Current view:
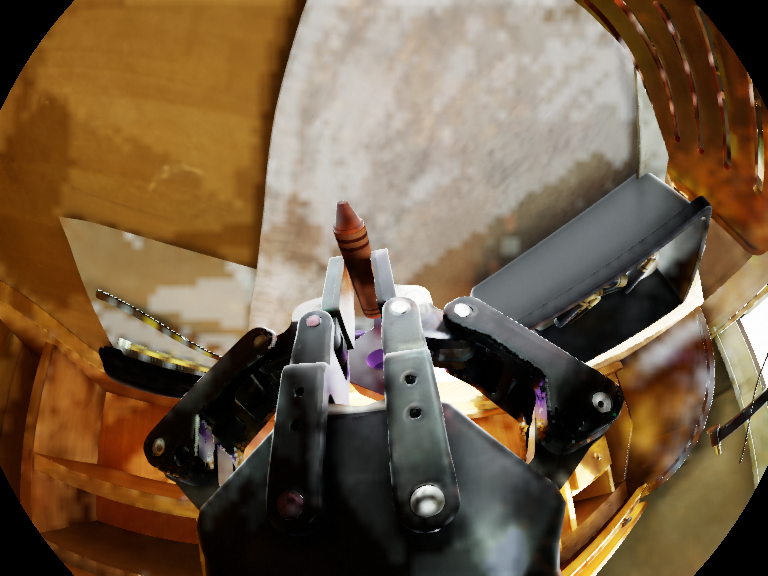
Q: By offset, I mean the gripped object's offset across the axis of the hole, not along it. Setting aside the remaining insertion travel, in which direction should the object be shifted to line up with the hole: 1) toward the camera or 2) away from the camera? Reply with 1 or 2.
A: 1
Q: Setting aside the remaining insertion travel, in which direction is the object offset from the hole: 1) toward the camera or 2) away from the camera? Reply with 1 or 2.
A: 2
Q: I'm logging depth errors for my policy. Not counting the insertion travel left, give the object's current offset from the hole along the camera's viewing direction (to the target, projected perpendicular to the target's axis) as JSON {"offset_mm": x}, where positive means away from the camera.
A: {"offset_mm": 25.8}
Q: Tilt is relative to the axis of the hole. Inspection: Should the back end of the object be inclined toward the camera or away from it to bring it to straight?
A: The back end should be inclined 3.7° away from the camera.
